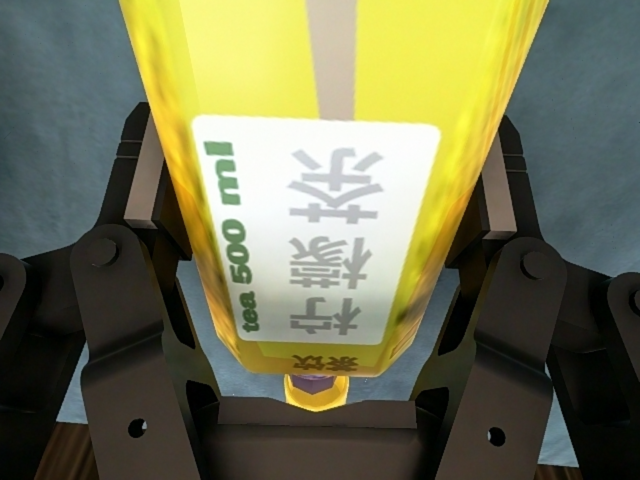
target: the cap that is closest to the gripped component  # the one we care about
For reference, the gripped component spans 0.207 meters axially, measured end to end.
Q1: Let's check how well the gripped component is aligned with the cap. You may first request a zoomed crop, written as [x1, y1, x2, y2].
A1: [210, 280, 410, 480]
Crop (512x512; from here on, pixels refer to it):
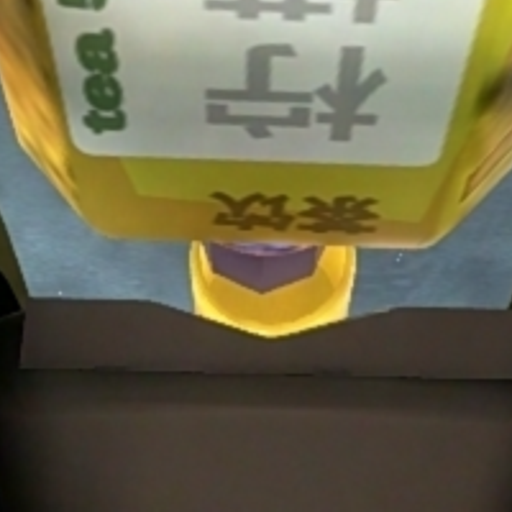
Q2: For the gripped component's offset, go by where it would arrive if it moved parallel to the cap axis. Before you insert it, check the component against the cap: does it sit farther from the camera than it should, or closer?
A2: Farther
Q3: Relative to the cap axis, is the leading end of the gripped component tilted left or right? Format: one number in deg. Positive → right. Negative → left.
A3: -0.8
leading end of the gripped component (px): (264, 226)
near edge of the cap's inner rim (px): (271, 323)
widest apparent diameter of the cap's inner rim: 144 px
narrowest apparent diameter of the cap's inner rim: 135 px
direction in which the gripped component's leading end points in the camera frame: [-0.03, 0.69, 0.72]
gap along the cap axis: 4.5 mm
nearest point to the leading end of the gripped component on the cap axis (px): (273, 239)
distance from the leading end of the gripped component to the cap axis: 3.0 mm
